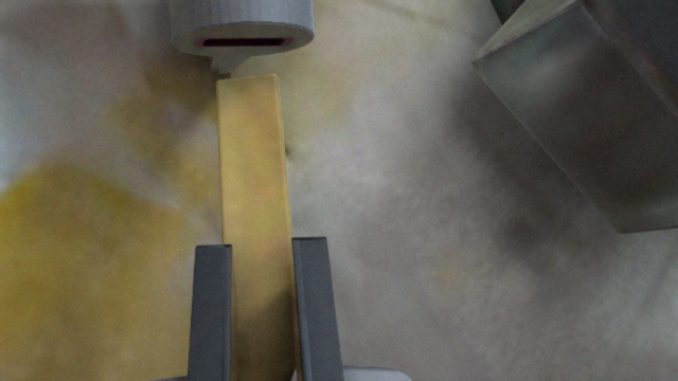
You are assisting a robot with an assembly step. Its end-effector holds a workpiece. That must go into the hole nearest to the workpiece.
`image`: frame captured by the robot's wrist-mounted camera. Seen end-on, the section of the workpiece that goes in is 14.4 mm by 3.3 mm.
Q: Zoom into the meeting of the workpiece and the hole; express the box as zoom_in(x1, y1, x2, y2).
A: zoom_in(80, 0, 390, 310)
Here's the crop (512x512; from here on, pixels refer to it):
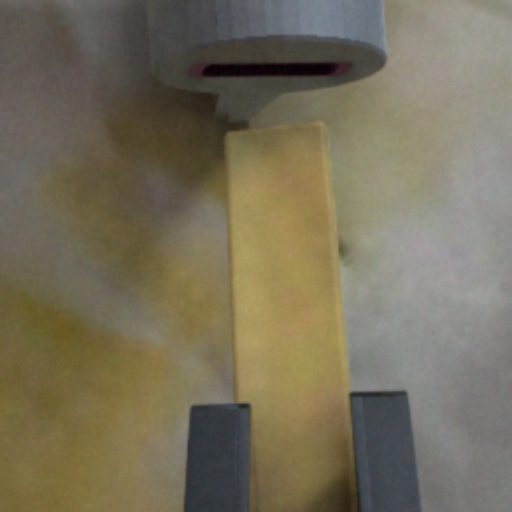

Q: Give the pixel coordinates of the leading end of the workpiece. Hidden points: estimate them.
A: (275, 128)

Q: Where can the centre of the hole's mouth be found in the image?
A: (270, 69)

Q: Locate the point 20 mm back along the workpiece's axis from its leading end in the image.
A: (285, 272)

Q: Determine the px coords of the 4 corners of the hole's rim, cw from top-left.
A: (206, 64), (342, 63), (331, 75), (199, 76)

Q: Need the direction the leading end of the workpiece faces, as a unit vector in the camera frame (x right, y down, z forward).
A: [-0.09, -0.95, 0.29]

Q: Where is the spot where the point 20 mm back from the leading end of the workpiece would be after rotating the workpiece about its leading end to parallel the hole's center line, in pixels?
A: (286, 280)

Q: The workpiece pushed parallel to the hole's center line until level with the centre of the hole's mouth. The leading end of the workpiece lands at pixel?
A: (271, 64)

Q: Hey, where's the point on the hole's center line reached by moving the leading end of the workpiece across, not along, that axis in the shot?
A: (275, 133)

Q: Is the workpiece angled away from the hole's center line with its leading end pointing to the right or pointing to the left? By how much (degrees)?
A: 0.4 degrees right

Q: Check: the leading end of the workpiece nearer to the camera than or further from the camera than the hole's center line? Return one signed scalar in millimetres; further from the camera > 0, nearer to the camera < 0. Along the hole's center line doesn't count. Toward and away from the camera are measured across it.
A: -3.3

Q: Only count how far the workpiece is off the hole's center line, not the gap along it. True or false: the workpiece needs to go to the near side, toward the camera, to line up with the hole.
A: False

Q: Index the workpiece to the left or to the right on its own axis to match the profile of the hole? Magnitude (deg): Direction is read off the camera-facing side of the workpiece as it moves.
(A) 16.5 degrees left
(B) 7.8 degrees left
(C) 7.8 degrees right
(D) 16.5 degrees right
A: D

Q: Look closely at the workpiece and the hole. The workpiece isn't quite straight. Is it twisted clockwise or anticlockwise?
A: anticlockwise

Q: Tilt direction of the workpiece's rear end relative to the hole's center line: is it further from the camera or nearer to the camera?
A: Nearer
